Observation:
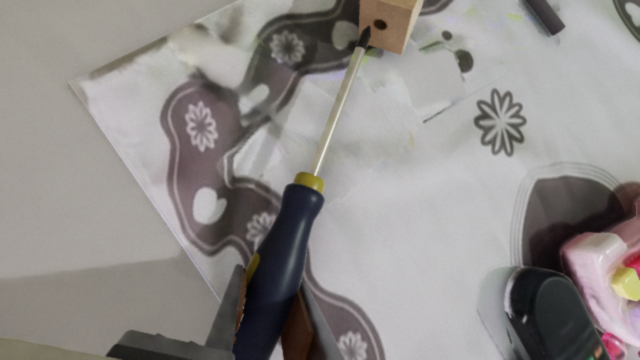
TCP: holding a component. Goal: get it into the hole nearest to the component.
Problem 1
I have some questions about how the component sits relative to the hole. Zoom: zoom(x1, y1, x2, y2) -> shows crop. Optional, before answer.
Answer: zoom(310, 0, 410, 100)
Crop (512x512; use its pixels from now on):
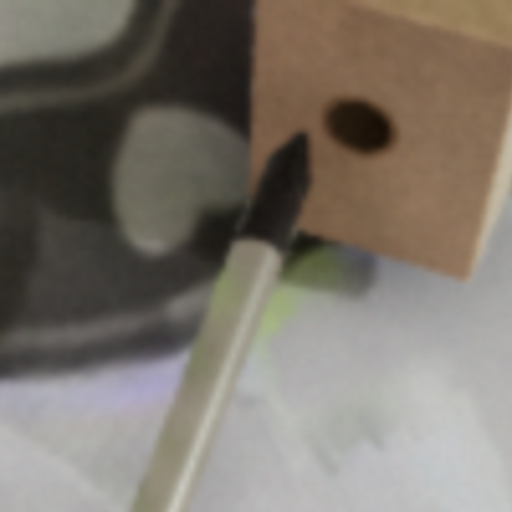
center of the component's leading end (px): (302, 135)
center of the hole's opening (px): (359, 126)
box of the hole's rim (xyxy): [328, 101, 391, 151]
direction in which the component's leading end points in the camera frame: [0.35, -0.92, 0.19]
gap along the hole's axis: 6 mm
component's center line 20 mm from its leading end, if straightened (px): (239, 276)
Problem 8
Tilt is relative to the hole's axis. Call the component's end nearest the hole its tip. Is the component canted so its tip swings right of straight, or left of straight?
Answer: Left
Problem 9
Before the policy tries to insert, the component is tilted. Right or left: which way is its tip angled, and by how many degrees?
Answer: Left, 3.0 degrees
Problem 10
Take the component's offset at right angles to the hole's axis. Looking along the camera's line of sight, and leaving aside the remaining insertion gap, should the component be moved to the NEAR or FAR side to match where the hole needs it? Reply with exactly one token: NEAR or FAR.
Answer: FAR
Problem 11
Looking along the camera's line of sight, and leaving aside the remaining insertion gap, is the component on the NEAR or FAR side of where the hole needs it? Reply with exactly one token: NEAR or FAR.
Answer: NEAR
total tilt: 3.2°
